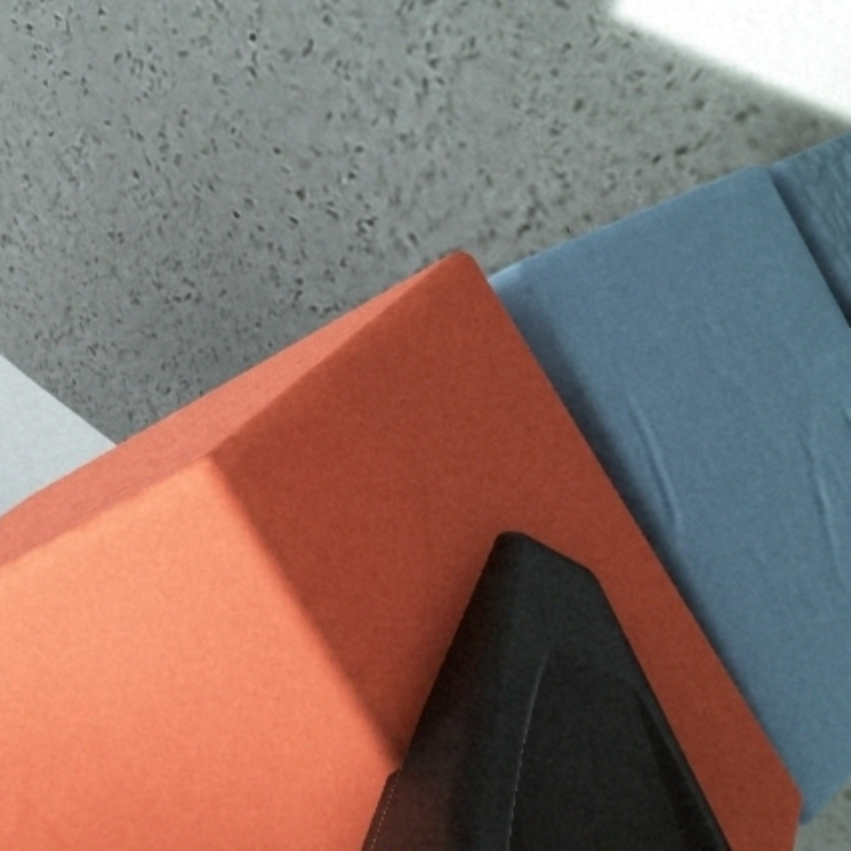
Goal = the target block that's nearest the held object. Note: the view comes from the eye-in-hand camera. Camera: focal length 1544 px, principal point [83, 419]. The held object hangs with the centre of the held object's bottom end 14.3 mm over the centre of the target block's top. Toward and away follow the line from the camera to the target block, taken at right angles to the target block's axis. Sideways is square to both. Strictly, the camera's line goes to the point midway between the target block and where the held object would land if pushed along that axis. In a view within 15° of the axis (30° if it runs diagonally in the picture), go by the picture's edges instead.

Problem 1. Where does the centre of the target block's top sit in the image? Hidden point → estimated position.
[435, 616]

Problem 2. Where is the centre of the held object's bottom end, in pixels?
[378, 632]

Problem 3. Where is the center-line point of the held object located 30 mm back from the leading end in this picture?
[255, 796]

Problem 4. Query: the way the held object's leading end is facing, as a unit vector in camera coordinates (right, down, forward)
[0.48, -0.32, 0.82]

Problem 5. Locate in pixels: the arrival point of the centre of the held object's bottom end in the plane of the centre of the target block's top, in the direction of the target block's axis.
[459, 579]

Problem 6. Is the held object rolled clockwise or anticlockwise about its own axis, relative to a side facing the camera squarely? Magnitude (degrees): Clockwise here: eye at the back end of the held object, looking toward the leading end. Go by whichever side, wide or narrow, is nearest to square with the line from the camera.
clockwise, 26 deg

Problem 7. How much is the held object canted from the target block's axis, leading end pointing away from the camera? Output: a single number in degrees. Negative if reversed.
12

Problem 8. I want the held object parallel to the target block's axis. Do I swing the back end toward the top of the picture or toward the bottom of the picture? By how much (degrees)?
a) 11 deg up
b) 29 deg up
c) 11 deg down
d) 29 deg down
a

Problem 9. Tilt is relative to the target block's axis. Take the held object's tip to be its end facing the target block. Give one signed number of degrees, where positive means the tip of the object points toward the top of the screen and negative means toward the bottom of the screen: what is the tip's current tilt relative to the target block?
11

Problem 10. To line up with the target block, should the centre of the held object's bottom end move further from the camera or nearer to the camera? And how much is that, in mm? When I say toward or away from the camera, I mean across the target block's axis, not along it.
further, 5.4 mm

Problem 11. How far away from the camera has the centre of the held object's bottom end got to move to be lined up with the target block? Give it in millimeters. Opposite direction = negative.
5.4

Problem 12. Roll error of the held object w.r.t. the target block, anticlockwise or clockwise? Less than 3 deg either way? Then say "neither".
neither
